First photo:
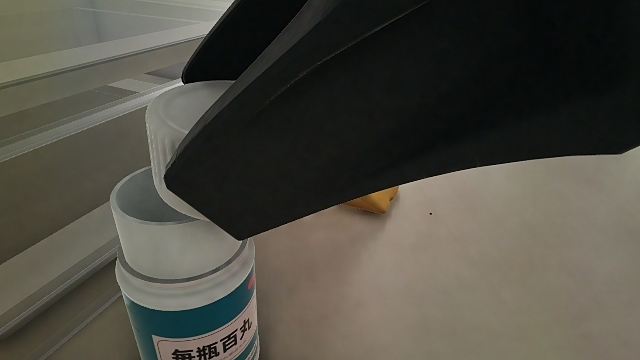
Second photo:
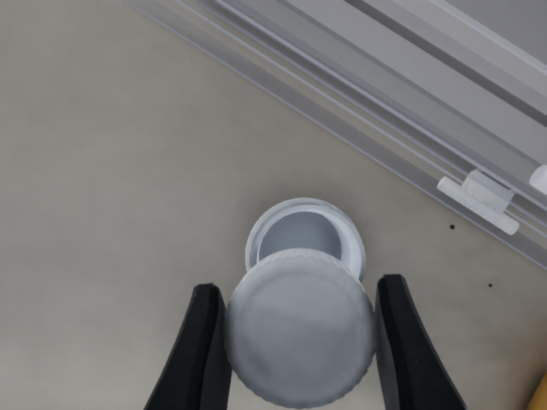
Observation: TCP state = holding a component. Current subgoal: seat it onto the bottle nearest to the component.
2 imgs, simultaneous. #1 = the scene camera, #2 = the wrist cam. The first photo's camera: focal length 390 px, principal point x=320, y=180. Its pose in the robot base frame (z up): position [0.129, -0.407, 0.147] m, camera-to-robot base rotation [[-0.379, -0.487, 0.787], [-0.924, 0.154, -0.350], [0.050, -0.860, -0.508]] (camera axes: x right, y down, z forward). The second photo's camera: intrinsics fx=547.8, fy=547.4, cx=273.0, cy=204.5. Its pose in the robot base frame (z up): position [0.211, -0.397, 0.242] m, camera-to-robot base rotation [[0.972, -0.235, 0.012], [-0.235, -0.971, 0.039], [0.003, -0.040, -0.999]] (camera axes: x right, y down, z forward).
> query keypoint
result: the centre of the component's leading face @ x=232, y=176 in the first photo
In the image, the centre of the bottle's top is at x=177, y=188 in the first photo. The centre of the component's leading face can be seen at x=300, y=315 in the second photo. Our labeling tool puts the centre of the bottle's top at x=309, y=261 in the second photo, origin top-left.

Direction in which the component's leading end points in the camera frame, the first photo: [-0.13, 0.82, 0.55]
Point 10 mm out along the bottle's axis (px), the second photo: x=311, y=263
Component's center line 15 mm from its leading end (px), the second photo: x=299, y=330
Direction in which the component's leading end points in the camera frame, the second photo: [0.07, -0.03, 1.00]
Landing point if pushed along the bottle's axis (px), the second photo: x=299, y=313
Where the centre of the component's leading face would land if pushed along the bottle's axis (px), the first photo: x=233, y=191
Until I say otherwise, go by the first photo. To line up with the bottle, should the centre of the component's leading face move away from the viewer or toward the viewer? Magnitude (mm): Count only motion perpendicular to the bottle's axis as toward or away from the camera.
Away, 5 mm
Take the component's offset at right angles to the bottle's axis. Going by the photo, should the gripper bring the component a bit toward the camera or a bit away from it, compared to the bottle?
A bit away from the camera, 5 mm.
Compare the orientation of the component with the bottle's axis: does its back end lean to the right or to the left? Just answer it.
Right
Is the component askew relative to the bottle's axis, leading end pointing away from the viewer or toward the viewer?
Away
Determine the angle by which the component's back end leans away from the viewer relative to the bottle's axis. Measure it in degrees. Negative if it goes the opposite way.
-5
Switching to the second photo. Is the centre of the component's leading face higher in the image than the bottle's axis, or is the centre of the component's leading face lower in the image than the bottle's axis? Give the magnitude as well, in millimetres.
Lower, 14 mm
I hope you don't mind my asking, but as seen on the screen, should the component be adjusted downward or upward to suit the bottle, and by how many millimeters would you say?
Upward, 14 mm
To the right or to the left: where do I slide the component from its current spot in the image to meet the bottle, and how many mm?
To the right, 3 mm
